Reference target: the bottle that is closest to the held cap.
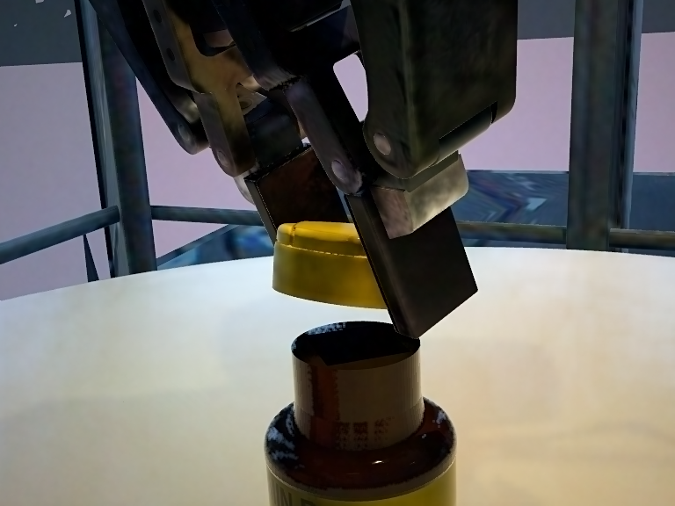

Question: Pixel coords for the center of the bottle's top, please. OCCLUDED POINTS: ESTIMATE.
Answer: [355, 343]
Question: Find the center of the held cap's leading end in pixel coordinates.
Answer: [350, 294]
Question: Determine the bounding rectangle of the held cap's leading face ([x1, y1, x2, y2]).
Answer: [272, 281, 429, 309]
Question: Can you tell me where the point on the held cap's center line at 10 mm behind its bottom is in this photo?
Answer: [355, 254]
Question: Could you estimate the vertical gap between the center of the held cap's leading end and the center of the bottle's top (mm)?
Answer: 11.8 mm
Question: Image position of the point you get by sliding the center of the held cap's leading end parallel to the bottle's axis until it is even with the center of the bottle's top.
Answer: [352, 338]
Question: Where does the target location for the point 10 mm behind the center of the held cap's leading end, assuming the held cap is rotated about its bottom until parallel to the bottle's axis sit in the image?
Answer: [348, 255]
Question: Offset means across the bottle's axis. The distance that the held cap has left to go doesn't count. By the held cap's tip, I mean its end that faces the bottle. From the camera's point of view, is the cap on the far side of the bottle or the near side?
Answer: The far side
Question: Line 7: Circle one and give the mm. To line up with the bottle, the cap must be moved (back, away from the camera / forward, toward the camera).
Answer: Forward, toward the camera, 3.4 mm
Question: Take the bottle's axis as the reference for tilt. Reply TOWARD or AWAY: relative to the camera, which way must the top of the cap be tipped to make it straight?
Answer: TOWARD
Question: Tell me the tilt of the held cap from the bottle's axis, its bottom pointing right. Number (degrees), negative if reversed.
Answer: -9.1
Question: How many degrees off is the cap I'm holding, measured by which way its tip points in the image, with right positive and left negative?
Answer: -9.1°
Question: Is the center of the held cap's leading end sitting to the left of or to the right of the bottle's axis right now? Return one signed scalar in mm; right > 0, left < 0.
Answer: -0.6
